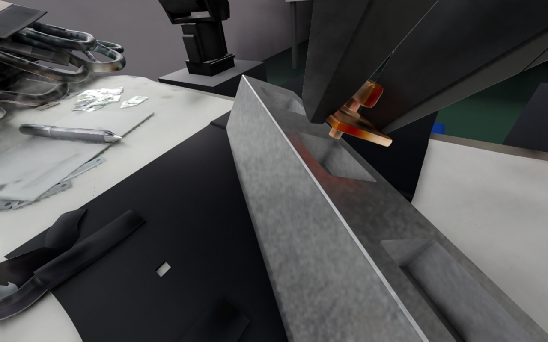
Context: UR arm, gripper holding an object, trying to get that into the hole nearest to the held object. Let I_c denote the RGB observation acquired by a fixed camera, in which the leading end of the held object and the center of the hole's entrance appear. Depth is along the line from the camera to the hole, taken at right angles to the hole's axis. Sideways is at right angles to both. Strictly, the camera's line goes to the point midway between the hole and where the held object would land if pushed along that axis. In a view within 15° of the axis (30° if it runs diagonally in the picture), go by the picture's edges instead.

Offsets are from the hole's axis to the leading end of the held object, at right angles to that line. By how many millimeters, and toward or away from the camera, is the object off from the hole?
2 mm toward the camera.
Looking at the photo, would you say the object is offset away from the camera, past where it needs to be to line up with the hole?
No
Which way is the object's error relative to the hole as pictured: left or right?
Left
